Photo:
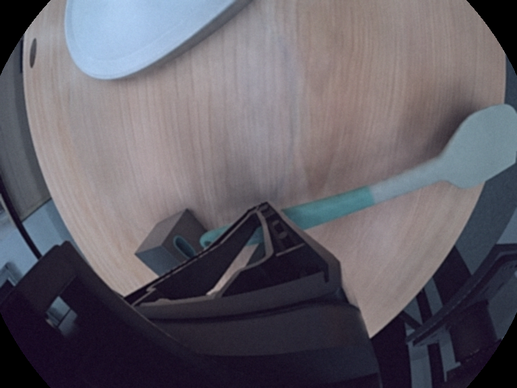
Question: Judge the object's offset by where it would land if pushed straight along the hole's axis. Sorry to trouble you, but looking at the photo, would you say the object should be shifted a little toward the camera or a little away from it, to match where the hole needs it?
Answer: toward

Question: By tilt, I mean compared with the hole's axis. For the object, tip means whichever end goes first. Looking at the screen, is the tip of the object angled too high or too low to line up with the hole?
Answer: Too high

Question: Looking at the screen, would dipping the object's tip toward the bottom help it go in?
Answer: Yes

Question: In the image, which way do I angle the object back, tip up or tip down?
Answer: Tip down
